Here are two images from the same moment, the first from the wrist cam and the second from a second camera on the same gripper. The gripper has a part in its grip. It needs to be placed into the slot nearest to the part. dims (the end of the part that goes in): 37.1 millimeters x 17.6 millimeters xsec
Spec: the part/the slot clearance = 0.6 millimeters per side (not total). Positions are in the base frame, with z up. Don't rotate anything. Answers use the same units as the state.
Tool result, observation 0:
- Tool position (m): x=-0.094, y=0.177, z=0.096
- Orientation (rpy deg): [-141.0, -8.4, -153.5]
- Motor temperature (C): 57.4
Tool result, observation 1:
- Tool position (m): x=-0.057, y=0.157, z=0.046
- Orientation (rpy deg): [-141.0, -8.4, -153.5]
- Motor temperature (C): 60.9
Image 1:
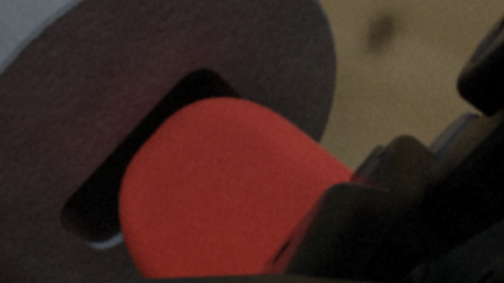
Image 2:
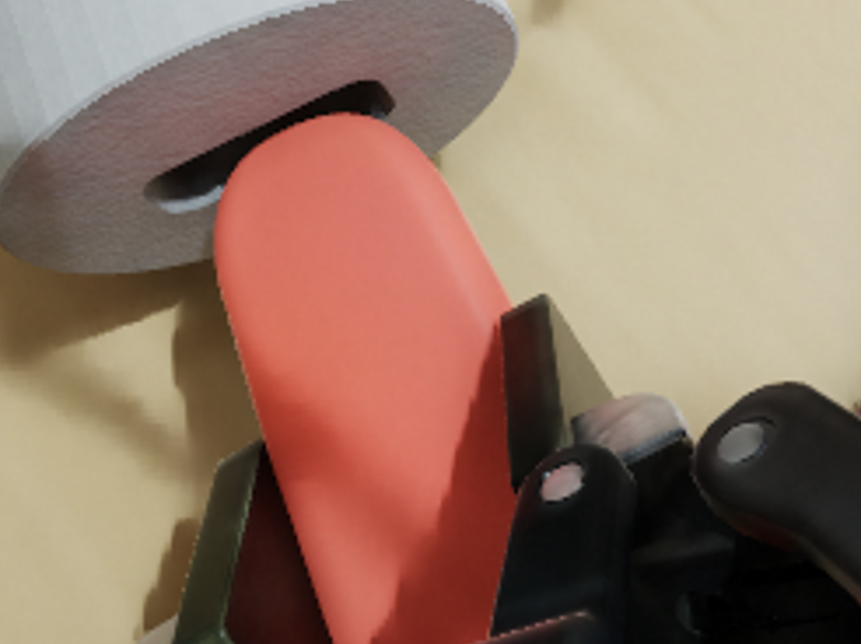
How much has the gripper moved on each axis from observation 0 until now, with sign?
x=0.037, y=-0.020, z=-0.050
